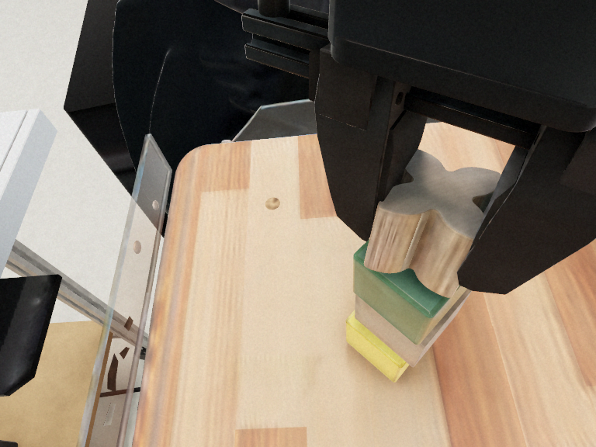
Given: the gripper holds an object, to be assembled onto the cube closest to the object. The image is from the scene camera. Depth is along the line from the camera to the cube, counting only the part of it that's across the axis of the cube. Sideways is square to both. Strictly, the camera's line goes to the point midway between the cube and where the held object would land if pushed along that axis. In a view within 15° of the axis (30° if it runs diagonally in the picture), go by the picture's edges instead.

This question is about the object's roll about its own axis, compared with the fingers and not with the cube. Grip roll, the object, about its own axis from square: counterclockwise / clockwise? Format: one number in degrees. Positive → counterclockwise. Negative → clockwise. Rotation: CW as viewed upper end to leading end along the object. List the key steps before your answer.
Across its leading end, its midline runs from (375, 235) to (462, 265)
Square in the fingers, that would run from (377, 231) to (460, 269)
So it's rolled about 7° counterclockwise
Final answer: +7

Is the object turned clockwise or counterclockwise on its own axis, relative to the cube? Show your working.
Across its leading end, its midline runs from (375, 235) to (462, 265)
Matched to the cube, that would run from (383, 225) to (455, 277)
So it's rolled about 21° counterclockwise
Final answer: counterclockwise

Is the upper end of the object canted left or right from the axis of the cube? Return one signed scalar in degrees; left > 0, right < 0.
-3

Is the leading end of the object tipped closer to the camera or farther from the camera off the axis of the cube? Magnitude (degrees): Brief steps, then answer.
If it were straight, the object would be seen about 29° from end-on
It's seen about 39° from end-on
Its upper end leans 39 - 29 = 10° farther from the camera, so its leading end points closer to the camera
Final answer: closer, 10 degrees

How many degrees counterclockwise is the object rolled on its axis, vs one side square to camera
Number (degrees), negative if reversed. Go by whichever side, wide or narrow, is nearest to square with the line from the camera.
+3

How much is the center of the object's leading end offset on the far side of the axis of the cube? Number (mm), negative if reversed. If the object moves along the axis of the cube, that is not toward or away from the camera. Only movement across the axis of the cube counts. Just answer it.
-3.0

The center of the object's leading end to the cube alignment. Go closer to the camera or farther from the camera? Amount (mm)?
farther, 3.0 mm

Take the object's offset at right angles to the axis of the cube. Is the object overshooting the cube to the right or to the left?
left

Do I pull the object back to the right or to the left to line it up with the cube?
right
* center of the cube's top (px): (420, 251)
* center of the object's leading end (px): (417, 249)
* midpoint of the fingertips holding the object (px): (426, 232)
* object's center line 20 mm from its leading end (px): (437, 201)
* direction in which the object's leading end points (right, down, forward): [-0.01, 0.63, 0.77]
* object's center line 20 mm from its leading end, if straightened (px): (429, 210)
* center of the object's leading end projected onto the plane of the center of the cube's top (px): (414, 259)
